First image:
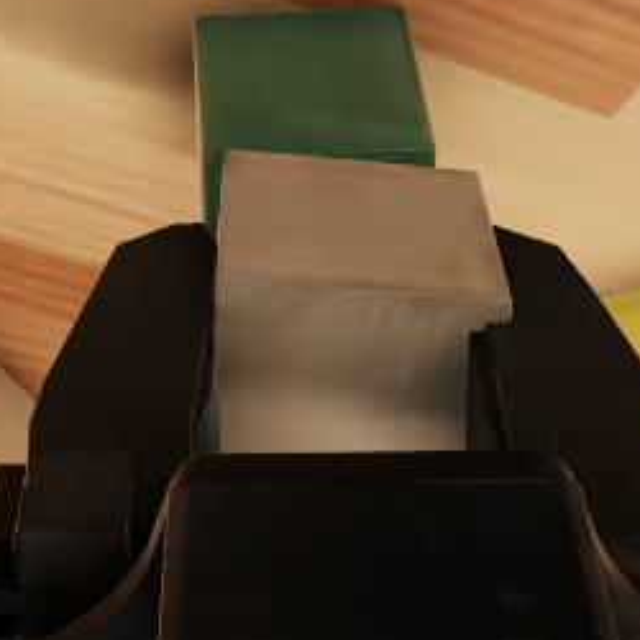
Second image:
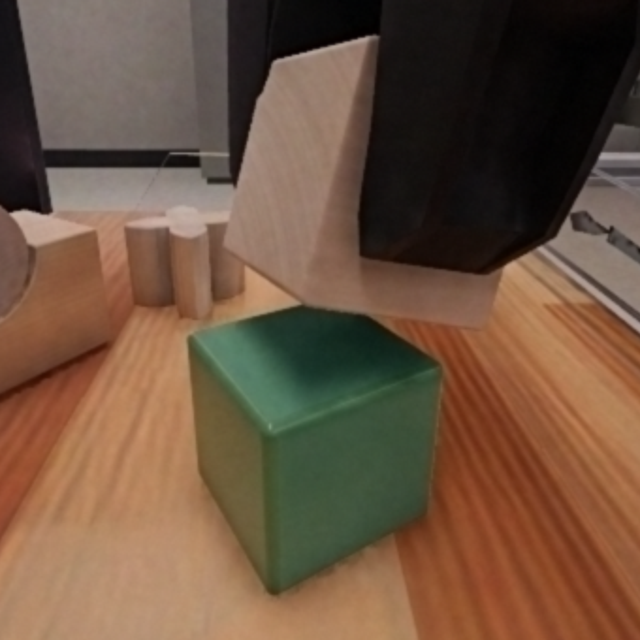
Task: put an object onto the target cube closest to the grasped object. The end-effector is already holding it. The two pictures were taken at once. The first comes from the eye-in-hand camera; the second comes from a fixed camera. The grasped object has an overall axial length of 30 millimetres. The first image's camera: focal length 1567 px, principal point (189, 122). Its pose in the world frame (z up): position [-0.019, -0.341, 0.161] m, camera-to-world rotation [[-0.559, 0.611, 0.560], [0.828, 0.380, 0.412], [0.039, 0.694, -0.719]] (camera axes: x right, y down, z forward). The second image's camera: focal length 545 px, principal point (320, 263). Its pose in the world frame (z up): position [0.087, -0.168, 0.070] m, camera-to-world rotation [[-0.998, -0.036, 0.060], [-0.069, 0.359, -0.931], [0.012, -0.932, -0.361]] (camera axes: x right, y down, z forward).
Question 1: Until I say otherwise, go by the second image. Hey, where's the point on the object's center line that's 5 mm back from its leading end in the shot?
(352, 256)
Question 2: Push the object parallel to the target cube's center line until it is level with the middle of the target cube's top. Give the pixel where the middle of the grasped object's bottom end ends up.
(342, 341)
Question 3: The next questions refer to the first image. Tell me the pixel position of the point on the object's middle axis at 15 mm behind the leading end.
(342, 330)
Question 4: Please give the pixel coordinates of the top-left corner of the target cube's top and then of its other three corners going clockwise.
(202, 162), (439, 151), (421, 304), (207, 315)
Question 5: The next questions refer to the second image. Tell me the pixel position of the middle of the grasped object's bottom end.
(343, 289)
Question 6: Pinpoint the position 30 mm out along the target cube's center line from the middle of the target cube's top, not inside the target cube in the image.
(310, 143)
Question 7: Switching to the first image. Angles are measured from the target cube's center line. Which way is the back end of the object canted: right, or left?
It's canted left.
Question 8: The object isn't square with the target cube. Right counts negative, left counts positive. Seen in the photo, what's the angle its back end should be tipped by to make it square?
-2°
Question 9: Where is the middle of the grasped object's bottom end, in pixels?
(337, 263)
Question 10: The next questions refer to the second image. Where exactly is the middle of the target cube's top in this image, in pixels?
(309, 346)
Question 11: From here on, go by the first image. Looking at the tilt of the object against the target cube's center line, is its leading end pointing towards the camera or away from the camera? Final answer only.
Away
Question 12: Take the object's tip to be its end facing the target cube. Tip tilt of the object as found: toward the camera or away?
As found, the tip is tilted 20° away from the camera.
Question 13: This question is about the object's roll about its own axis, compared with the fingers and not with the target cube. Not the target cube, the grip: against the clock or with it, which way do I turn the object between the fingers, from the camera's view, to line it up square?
against
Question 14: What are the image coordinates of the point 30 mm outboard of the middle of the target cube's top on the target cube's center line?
(343, 434)
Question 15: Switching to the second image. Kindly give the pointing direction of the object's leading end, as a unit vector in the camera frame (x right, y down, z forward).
[-0.25, 0.96, 0.12]
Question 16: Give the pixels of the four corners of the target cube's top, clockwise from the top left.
(183, 330), (337, 292), (449, 363), (264, 432)
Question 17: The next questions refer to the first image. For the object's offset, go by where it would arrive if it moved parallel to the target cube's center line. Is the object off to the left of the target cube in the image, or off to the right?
It's off to the right.
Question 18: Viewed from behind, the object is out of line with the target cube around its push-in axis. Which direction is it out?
Clockwise
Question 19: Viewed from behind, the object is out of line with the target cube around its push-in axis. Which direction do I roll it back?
Counterclockwise
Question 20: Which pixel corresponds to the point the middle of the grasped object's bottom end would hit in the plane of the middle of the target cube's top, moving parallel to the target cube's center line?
(329, 210)
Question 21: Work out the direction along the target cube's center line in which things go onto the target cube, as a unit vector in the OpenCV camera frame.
[-0.04, -0.69, 0.72]
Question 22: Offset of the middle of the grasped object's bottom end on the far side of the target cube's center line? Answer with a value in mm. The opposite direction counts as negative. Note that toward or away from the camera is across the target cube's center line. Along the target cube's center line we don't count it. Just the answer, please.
-5
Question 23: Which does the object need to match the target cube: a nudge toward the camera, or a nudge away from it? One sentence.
It needs a nudge away from the camera.
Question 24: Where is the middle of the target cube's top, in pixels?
(317, 237)
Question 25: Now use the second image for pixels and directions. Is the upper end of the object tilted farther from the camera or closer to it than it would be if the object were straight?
farther
